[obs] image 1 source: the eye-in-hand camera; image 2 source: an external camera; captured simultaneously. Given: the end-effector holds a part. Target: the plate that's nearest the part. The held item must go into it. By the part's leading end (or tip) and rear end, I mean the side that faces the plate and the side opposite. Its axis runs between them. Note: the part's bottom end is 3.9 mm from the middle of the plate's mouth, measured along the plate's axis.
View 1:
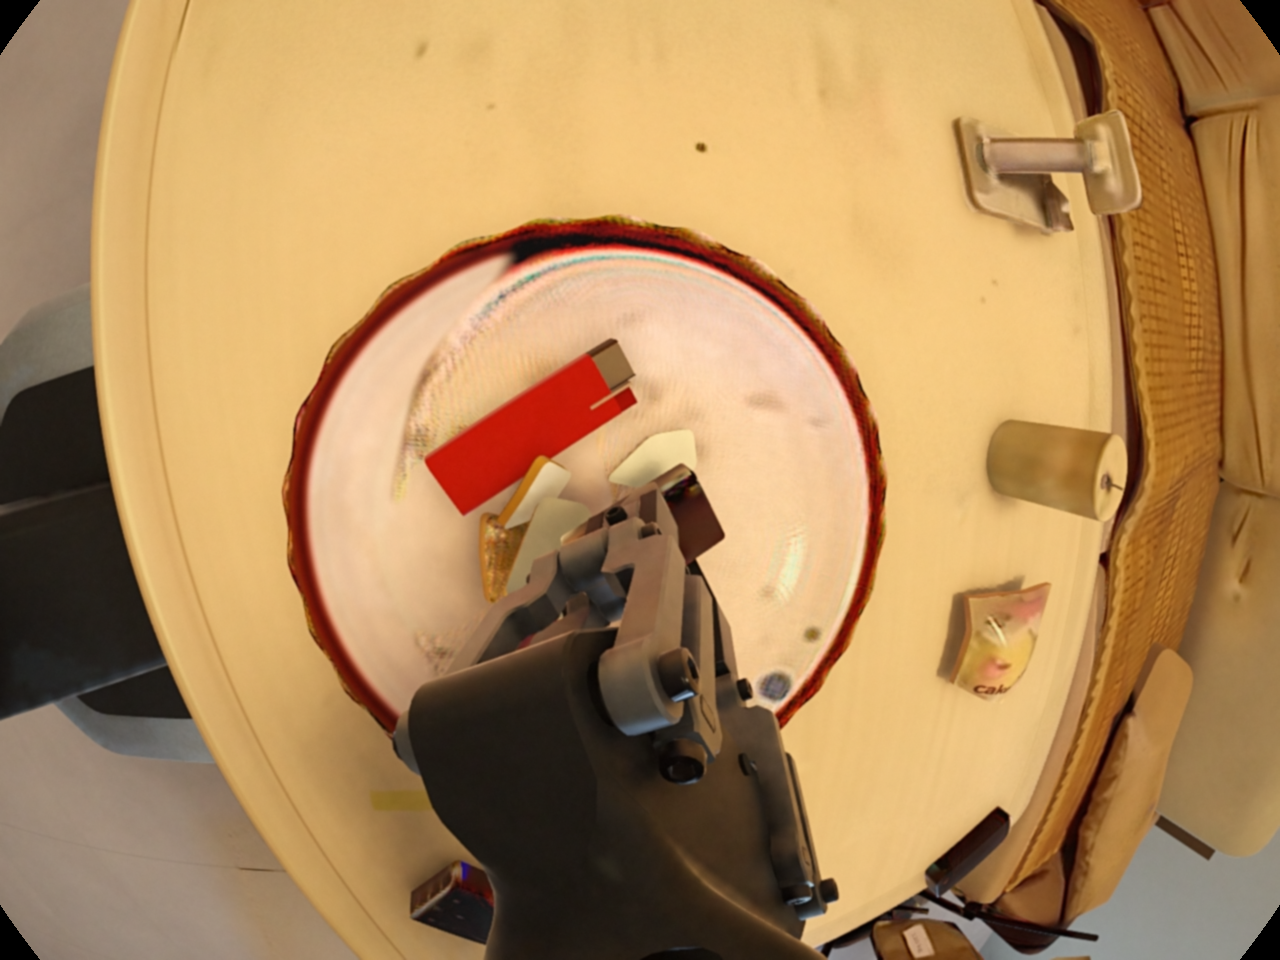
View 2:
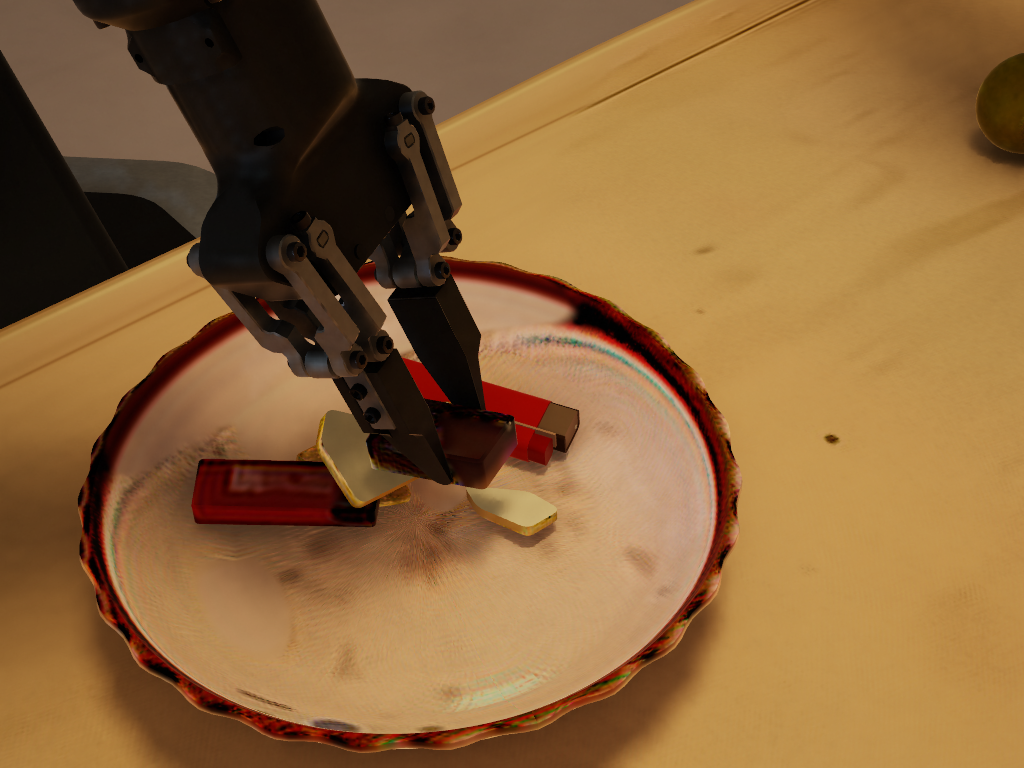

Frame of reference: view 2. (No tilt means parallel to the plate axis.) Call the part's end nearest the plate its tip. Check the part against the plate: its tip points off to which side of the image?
Right

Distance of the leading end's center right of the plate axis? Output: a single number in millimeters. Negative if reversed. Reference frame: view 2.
10.1

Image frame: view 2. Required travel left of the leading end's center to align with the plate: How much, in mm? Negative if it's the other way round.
10.1

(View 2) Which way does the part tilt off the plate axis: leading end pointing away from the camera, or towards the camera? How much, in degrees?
3.8 deg towards

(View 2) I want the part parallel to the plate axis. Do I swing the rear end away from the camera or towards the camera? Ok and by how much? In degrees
3.8 deg towards
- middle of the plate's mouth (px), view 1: (623, 554)
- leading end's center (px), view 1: (642, 532)
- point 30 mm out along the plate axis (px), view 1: (648, 586)
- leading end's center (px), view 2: (441, 454)
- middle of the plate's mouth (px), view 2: (412, 463)
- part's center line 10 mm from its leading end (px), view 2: (437, 432)
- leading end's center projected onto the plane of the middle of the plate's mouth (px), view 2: (441, 462)
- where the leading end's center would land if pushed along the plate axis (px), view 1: (639, 529)

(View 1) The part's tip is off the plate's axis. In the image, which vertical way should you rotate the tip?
Down

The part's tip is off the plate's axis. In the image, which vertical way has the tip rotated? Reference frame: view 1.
Up
